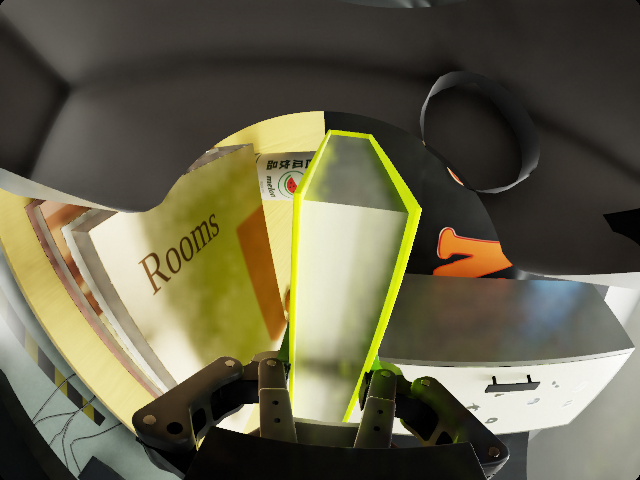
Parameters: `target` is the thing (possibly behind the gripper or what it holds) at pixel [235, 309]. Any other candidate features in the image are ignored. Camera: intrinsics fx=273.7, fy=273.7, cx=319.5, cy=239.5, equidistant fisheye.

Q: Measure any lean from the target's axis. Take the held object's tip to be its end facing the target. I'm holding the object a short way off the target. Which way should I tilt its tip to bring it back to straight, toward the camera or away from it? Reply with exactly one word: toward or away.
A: away
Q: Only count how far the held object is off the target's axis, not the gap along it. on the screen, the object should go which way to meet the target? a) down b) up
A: a
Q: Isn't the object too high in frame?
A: Yes
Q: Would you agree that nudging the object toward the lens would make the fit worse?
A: No
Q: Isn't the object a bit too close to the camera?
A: No
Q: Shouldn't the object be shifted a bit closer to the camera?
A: Yes
